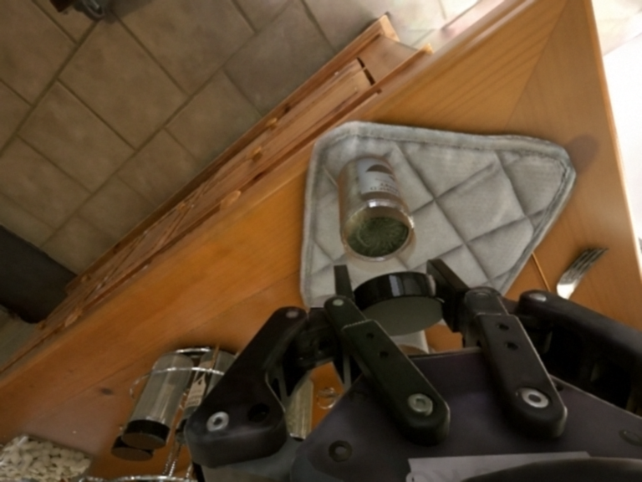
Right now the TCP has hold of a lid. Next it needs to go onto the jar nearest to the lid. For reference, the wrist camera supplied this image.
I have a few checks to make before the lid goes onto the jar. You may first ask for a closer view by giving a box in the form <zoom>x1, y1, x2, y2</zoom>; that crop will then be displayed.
<zoom>270, 170, 460, 360</zoom>
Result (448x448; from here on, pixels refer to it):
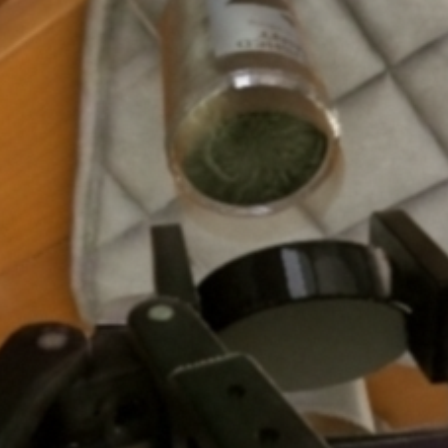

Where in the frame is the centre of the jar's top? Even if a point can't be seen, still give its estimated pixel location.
(258, 179)

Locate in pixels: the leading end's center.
(292, 297)

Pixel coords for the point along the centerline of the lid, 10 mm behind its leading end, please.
(302, 340)

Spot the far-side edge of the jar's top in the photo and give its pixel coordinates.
(272, 241)

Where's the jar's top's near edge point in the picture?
(243, 109)

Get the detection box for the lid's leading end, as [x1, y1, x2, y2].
[186, 238, 402, 344]

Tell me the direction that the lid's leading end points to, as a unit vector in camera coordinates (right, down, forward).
[-0.05, -0.77, 0.63]

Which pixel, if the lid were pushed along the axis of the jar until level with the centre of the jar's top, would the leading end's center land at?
(273, 209)

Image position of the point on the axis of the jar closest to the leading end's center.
(276, 265)

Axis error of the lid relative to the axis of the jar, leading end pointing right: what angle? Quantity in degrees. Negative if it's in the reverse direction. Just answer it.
-1

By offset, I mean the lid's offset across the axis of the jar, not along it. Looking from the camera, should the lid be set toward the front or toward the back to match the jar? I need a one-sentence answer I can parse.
It should be set toward the front.

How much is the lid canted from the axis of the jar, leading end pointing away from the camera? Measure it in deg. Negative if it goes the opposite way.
-15

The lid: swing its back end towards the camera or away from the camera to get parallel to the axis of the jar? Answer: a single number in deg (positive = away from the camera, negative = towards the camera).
-15

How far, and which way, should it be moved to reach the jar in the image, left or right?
2 mm left

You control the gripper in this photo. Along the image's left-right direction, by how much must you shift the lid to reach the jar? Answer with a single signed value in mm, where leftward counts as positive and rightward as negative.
+2 mm

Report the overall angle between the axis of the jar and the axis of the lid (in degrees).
15
